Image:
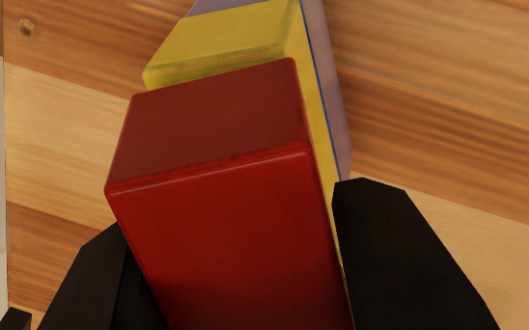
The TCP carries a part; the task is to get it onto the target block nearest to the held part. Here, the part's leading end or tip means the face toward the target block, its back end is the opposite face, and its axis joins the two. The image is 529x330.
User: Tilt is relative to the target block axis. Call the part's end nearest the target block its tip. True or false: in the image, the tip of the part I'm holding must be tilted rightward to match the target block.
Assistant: True
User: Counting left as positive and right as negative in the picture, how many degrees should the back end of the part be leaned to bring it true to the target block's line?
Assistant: 11°
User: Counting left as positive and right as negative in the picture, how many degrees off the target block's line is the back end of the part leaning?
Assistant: -11°
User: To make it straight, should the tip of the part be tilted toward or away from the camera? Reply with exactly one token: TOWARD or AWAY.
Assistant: TOWARD
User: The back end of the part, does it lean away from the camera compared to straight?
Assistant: No
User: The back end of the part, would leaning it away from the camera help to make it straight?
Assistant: Yes
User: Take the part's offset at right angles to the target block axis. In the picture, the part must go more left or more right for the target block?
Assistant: More left
